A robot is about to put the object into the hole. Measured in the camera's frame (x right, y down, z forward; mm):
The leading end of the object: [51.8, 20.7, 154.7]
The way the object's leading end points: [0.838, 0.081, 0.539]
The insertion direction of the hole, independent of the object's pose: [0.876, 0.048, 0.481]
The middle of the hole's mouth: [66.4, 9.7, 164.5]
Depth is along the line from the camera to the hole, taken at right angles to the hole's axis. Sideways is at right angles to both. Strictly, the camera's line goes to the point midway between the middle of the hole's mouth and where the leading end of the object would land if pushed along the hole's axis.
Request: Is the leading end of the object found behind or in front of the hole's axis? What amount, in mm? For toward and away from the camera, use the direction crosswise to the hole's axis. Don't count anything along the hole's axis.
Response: In front, 1 mm

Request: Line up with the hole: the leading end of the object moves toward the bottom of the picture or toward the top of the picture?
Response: Up

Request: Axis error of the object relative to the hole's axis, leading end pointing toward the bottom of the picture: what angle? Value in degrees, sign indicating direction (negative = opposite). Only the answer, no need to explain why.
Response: 2

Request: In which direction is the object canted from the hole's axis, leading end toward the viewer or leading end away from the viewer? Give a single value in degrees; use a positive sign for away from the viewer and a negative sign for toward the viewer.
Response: 4
